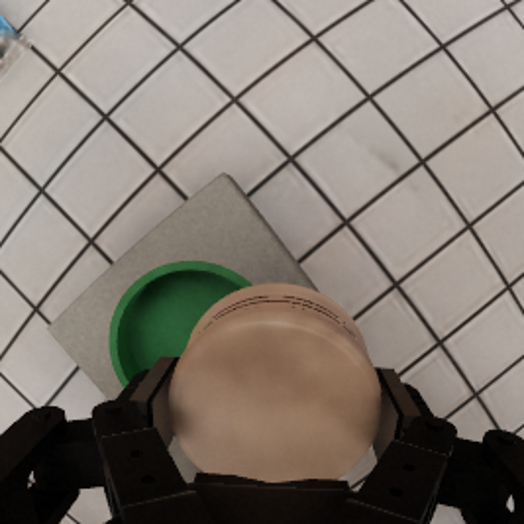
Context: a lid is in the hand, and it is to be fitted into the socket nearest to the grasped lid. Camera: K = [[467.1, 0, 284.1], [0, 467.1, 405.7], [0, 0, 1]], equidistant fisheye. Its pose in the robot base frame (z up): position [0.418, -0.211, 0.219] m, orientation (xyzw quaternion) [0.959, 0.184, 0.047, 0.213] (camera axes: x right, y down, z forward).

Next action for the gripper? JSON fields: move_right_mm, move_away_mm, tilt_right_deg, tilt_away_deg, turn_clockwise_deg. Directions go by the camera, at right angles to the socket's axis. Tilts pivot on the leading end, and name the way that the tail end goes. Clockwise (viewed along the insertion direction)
{"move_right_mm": -33.1, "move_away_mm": 11.6, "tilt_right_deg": -1, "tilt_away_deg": -6, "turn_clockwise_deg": 0}
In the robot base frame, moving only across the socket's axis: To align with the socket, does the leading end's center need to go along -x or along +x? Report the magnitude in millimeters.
-x, 32.2 mm
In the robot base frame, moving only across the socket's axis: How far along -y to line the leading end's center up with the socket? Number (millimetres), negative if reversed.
14.1
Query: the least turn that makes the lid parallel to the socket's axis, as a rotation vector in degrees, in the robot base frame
[-6, -1, 0]
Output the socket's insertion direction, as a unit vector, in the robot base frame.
[0.00, 0.00, -1.00]
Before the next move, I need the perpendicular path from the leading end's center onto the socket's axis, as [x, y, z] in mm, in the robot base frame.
[-32.2, -14.1, 0.0]
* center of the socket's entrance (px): (192, 349)
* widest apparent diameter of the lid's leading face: 183 px
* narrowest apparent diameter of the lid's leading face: 163 px
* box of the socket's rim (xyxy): [116, 269, 271, 420]
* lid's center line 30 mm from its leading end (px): (274, 418)
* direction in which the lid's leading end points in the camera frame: [0.01, -0.52, 0.85]
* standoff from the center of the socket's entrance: 30.2 mm
